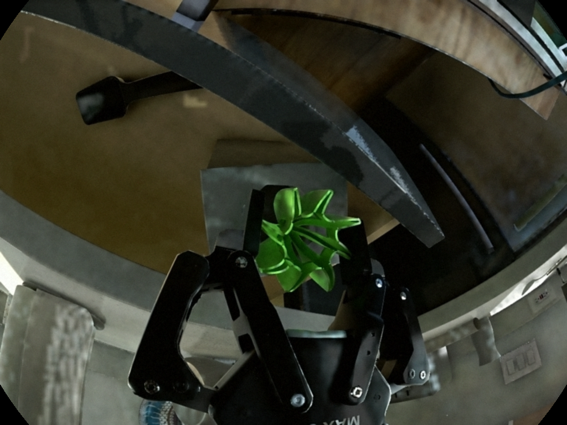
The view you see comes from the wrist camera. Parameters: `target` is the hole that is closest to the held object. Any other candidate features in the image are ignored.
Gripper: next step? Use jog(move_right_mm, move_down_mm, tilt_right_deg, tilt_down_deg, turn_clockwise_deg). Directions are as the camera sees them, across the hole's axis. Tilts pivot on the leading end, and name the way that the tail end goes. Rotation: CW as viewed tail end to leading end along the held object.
jog(-2.0, -1.5, -3, 2, 0)
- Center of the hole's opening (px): [280, 223]
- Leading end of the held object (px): [284, 227]
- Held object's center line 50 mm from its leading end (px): [314, 244]
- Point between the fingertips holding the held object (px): [304, 208]
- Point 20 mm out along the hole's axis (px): [287, 230]
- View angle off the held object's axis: 20°
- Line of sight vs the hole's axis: 18°
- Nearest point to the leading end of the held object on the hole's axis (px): [281, 225]
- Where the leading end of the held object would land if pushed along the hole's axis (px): [282, 225]
